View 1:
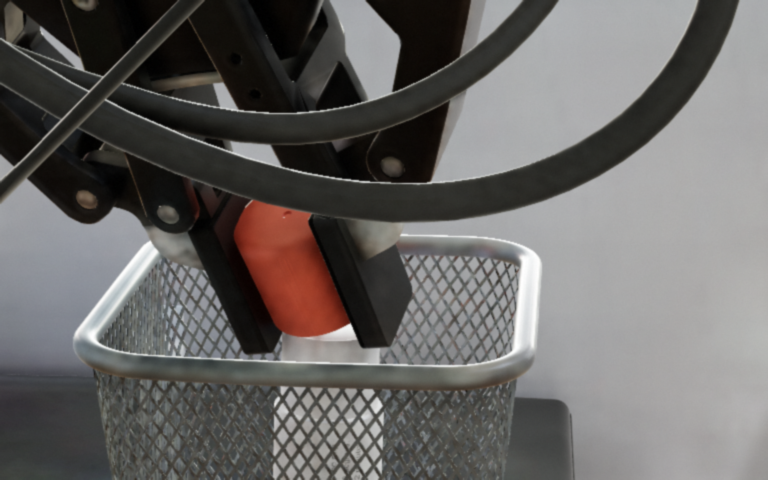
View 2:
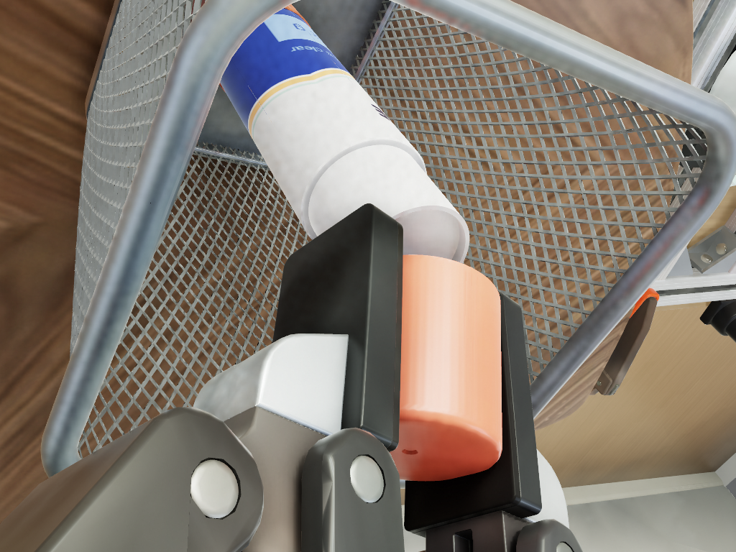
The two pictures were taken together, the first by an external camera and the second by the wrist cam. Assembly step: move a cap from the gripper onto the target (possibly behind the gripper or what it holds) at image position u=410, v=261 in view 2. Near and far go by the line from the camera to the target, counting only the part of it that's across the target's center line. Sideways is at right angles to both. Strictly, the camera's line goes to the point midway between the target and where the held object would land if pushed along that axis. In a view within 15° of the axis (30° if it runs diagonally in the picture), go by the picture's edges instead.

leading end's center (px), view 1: (325, 297)
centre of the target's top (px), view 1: (331, 326)
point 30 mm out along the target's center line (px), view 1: (334, 201)
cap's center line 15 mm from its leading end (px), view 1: (303, 249)
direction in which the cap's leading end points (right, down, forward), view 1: [0.32, 0.74, 0.58]
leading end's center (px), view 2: (418, 301)
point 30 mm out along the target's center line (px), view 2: (501, 391)
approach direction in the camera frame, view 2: [-0.40, -0.63, 0.67]
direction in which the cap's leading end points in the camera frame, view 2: [0.09, -0.83, 0.56]
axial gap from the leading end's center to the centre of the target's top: 7.6 mm
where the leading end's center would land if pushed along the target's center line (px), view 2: (398, 272)
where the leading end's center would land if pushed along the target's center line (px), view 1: (325, 328)

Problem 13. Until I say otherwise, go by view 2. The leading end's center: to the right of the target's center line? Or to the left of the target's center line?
left

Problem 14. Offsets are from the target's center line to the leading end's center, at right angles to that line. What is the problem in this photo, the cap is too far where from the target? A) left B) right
A

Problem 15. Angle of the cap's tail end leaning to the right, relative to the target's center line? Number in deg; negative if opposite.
-31

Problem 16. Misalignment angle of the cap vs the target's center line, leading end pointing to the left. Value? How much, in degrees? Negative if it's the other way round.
-31
